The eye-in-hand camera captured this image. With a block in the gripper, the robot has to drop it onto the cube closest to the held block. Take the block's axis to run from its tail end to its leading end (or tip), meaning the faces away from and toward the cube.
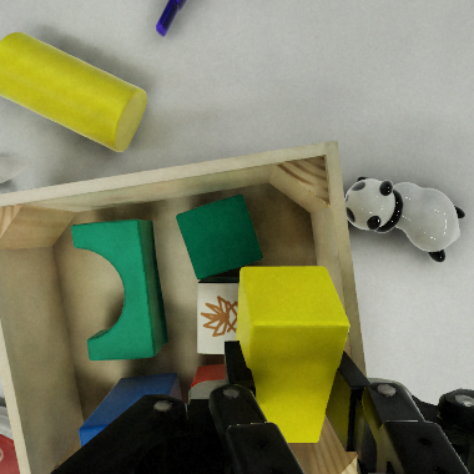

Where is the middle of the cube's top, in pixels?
(233, 319)
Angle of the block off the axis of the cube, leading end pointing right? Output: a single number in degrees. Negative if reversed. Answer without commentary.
-5
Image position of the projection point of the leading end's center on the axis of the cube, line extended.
(231, 328)
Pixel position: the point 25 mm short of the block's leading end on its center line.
(285, 382)
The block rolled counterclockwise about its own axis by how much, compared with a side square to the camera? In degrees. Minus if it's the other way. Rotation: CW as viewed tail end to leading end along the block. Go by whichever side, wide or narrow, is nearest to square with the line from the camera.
-13
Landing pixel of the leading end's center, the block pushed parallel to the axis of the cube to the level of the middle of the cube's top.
(272, 320)
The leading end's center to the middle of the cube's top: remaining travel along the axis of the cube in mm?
Unclear from nearly end-on: roughly 6 to 26 mm. A look from the side would help.
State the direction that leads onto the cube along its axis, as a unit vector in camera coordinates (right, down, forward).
[0.09, -0.10, 0.99]
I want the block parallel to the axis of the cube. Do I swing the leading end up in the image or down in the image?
Down
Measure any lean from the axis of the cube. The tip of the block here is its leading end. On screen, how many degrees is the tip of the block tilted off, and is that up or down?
32°, up
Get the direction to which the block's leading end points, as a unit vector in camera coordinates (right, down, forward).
[-0.02, -0.62, 0.78]
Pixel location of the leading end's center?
(275, 329)
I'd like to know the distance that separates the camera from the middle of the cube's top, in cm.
19.4 cm
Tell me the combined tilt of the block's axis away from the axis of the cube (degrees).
33°
